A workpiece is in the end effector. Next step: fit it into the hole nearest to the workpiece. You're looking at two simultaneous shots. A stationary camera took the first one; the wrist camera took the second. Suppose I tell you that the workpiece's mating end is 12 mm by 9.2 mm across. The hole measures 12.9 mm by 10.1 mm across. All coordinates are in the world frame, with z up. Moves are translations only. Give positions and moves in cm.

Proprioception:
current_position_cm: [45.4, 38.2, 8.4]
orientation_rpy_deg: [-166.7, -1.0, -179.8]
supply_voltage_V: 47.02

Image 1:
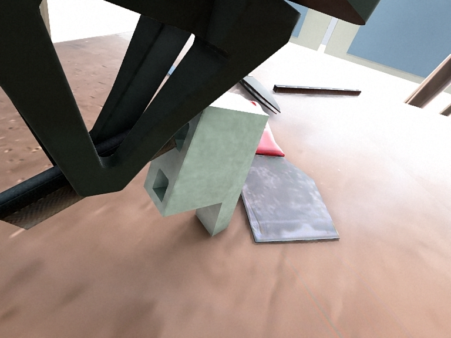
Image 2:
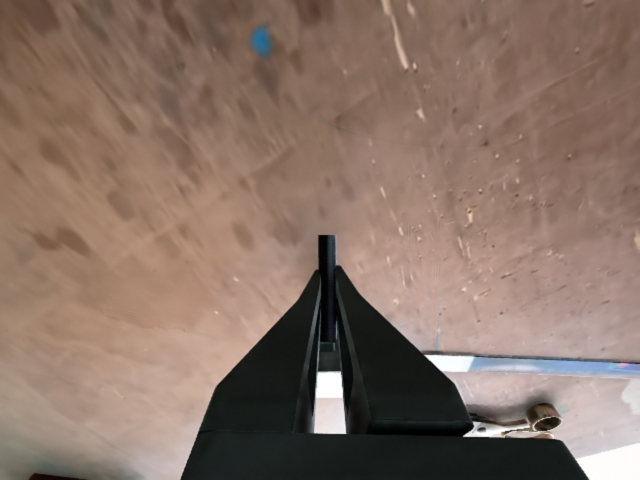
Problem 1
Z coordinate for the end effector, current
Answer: 8.4
